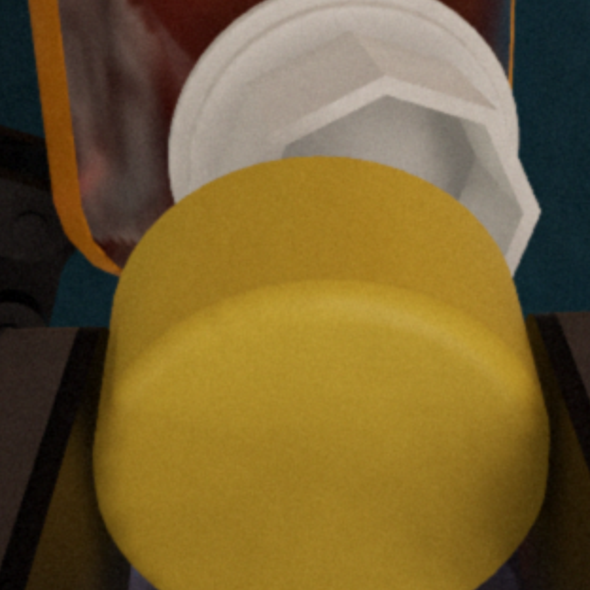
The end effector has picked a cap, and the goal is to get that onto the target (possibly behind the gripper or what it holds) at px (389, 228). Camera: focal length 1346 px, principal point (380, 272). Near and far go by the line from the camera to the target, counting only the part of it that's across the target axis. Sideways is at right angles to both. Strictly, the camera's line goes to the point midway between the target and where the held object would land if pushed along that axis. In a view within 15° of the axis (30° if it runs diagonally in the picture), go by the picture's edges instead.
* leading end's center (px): (316, 334)
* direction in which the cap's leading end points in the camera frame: [-0.07, -0.54, 0.84]
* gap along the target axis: 7.9 mm
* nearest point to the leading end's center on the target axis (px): (412, 268)
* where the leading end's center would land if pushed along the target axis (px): (300, 290)
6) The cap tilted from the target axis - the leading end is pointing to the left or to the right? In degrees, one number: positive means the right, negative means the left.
11
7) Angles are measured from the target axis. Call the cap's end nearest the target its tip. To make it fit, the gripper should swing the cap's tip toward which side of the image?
Left
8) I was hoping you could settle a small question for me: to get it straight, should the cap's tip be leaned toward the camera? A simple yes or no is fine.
No
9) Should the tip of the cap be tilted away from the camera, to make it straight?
Yes
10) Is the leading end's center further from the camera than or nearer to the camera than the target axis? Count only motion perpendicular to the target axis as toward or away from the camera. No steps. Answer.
further
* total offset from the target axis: 8.9 mm
